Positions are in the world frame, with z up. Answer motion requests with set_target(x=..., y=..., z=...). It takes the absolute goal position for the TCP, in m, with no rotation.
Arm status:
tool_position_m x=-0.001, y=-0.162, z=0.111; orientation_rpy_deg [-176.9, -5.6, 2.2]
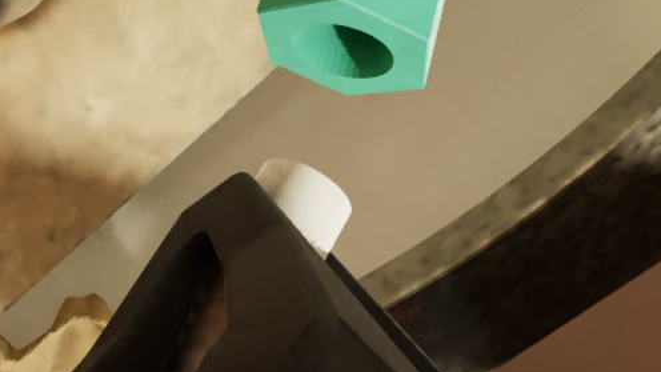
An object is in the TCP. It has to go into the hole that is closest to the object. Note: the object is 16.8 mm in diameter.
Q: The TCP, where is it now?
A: x=-0.001, y=-0.162, z=0.111
